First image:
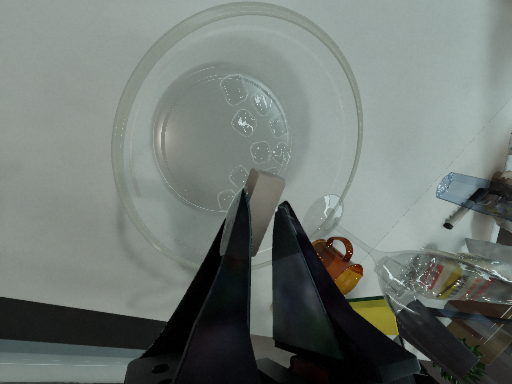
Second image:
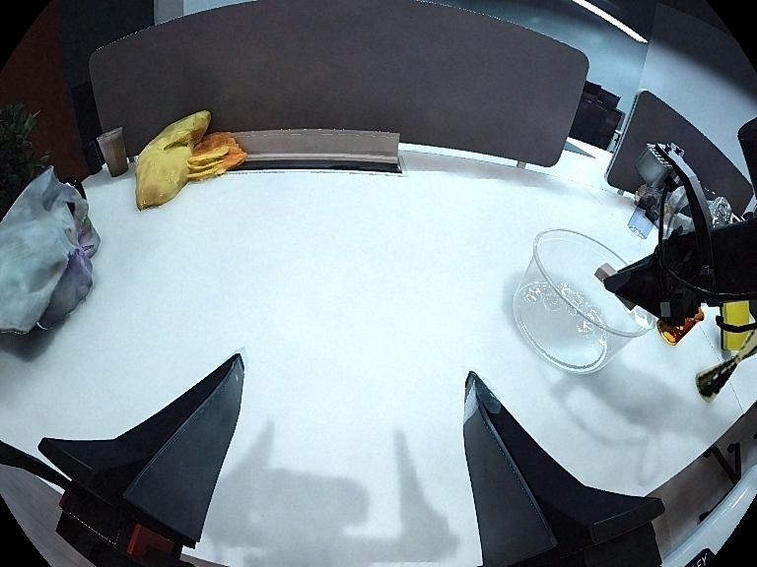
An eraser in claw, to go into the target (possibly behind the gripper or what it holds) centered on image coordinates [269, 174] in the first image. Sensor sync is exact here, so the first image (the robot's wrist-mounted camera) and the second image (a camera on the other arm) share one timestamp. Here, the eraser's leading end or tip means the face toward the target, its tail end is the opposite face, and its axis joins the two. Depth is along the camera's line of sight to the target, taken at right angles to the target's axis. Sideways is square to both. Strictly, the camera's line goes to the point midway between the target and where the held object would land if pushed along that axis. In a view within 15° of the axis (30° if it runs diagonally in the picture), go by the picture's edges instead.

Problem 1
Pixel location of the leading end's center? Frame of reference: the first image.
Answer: [251, 210]
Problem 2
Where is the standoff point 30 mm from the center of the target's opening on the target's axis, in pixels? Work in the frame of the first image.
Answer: [299, 193]
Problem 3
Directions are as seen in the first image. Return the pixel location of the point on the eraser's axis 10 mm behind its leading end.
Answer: [256, 219]
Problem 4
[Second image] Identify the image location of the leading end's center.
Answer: [616, 289]
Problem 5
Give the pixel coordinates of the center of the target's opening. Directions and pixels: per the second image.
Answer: [599, 273]
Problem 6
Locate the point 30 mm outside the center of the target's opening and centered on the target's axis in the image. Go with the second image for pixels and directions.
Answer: [614, 250]
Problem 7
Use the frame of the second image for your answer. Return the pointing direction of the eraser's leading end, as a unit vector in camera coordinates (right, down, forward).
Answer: [-0.02, 0.70, 0.72]
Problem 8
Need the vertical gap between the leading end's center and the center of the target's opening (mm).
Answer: 3.0
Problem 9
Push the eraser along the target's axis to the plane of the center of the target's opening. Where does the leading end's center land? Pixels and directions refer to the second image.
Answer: [614, 291]
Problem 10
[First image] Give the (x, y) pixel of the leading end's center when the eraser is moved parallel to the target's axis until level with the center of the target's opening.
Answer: [249, 208]
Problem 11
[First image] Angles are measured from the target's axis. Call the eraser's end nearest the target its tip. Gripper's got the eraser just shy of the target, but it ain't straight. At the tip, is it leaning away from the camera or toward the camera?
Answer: Away
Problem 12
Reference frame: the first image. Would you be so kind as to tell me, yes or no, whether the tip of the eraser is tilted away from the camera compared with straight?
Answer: Yes
